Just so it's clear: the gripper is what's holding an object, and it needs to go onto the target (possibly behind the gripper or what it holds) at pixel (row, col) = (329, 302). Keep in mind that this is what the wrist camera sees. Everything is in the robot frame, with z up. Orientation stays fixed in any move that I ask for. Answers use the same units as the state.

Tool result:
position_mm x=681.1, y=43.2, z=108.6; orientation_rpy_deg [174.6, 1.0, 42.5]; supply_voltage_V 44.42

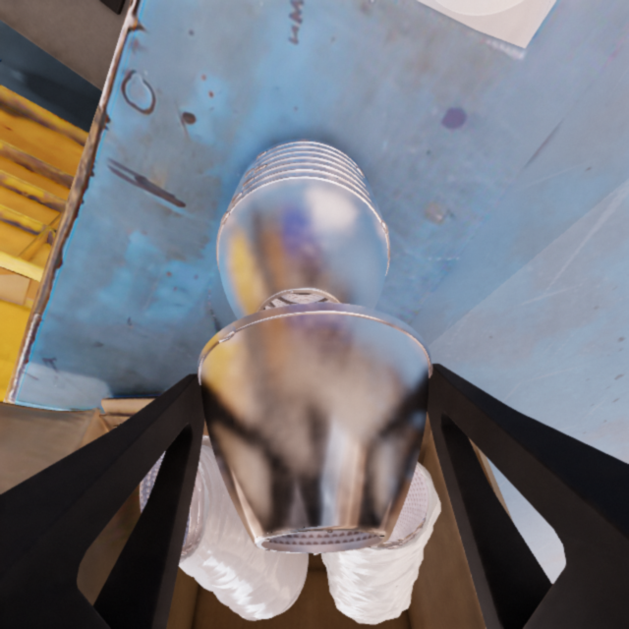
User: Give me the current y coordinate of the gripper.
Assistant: 43.2

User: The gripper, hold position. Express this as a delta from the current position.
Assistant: x=0.0, y=0.0, z=0.0

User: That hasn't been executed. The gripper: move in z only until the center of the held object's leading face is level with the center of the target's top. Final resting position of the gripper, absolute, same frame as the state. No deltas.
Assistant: x=681.1, y=43.2, z=97.9
